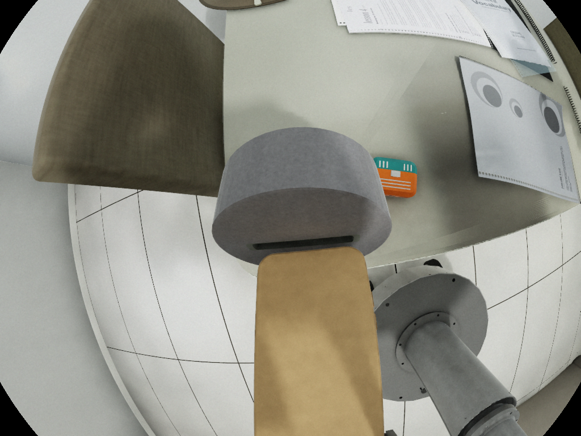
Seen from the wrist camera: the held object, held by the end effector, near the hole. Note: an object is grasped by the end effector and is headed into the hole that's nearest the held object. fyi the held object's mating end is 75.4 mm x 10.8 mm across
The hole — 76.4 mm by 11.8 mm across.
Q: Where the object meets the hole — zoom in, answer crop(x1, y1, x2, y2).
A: crop(160, 166, 430, 436)
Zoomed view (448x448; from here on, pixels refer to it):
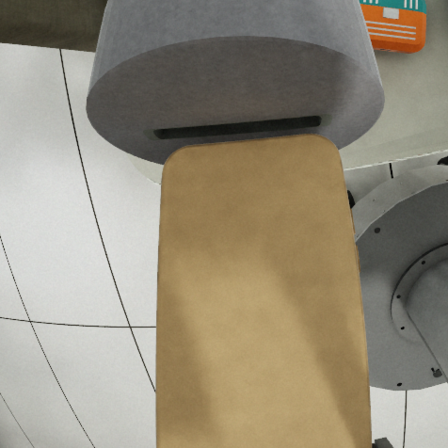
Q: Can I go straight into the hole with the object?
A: No. Tilt the object's rear end 6° away from the camera, pivoting on its leading end. Shift the object 5.6 mm left and 2.7 mm away from the camera. Then slide it straight in.
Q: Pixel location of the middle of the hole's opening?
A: x=236, y=128
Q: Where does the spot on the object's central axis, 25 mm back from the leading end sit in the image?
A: x=252, y=197
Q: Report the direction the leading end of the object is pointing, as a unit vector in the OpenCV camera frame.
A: [-0.02, -0.81, 0.59]
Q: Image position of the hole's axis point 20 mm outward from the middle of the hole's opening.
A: x=237, y=171
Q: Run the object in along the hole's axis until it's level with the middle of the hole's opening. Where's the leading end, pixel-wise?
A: x=248, y=125
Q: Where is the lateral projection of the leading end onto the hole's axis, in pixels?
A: x=236, y=145
